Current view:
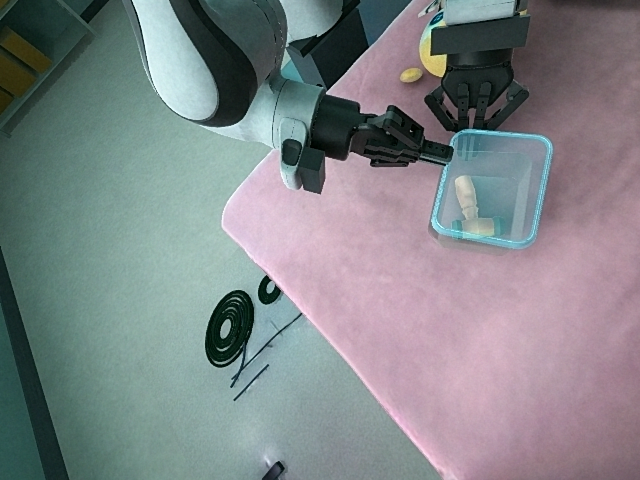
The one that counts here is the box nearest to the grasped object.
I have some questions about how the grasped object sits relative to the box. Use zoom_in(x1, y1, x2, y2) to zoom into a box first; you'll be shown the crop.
zoom_in(370, 100, 620, 350)
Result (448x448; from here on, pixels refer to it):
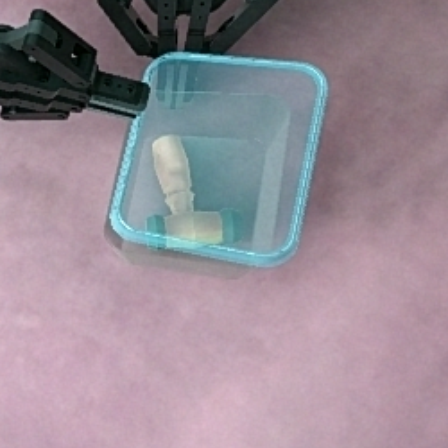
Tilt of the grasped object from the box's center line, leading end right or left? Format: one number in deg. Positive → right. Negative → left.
-5
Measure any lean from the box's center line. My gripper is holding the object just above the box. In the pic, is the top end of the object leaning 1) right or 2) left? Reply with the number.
1
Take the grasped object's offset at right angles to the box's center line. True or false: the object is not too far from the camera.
False
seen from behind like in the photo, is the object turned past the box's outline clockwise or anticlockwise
clockwise
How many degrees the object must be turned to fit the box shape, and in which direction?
2° counterclockwise
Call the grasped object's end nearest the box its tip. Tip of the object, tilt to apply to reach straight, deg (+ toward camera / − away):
7°
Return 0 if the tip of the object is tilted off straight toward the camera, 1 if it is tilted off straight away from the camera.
1
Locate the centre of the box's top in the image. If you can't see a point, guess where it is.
(194, 173)
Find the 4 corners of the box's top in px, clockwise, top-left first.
(133, 90), (294, 94), (269, 273), (98, 248)
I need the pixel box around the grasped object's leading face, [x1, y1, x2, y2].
[104, 53, 332, 273]
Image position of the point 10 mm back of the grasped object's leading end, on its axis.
(217, 149)
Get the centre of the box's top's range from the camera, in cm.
46.3 cm
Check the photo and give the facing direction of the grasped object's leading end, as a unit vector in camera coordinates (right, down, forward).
[0.32, 0.23, 0.92]
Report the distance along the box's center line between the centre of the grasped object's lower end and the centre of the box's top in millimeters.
Unclear from this far: roughly 0 to 27 mm. A closer look would settle it.
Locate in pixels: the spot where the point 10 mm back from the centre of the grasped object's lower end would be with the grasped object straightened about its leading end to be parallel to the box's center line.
(216, 147)
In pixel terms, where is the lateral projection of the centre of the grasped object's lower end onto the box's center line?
(195, 164)
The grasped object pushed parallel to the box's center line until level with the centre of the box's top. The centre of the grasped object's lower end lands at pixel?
(213, 163)
